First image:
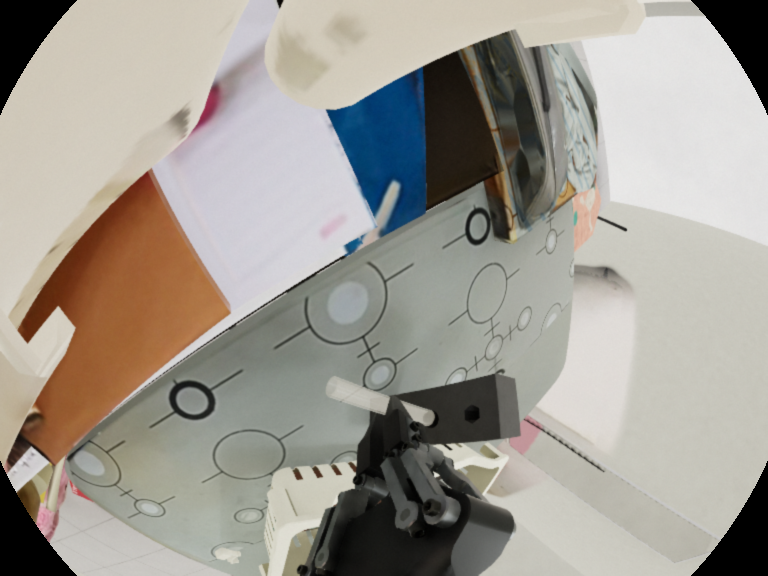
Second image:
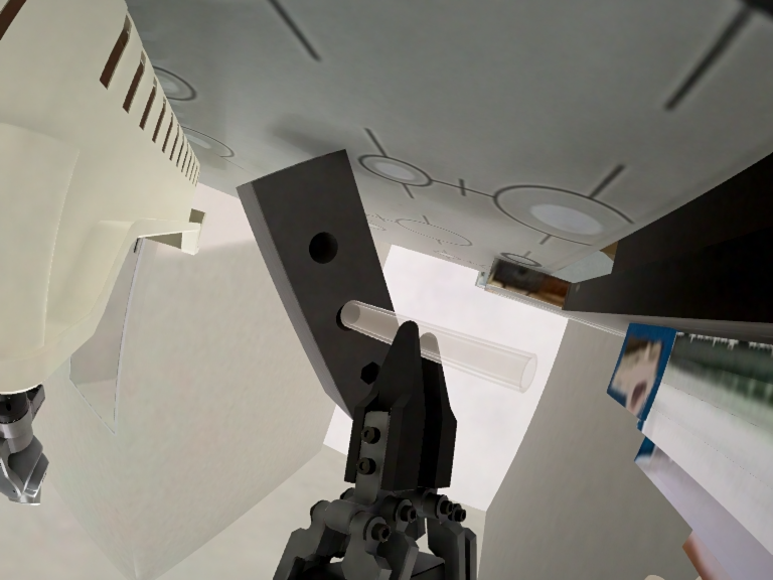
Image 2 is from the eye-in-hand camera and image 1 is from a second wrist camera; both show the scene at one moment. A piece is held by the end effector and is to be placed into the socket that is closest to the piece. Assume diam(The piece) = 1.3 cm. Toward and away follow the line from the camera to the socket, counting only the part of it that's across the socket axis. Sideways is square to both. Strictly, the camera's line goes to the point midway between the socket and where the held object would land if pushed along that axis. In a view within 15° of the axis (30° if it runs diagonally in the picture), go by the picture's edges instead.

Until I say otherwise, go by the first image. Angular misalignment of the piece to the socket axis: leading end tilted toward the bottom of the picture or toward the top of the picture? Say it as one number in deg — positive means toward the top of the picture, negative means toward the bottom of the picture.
-8
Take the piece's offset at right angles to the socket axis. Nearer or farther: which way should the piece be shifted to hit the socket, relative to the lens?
Nearer
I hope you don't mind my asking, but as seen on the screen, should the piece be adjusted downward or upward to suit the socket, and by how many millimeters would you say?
Downward, 1 mm
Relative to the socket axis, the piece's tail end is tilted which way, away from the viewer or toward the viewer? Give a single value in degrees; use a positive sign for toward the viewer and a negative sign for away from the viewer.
0
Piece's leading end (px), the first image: (427, 418)
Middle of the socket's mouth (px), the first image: (431, 419)
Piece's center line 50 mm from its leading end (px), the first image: (379, 403)
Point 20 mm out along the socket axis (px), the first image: (413, 418)
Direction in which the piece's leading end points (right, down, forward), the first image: [0.72, 0.48, 0.51]
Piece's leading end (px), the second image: (351, 313)
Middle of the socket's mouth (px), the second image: (349, 317)
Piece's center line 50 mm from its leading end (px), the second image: (435, 342)
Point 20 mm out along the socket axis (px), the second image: (371, 330)
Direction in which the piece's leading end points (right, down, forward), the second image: [-0.68, -0.16, 0.72]
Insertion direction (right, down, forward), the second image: [-0.57, -0.22, 0.79]
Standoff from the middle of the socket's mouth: 2 mm
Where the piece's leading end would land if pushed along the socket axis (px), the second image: (349, 312)
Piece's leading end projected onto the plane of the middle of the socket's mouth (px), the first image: (429, 418)
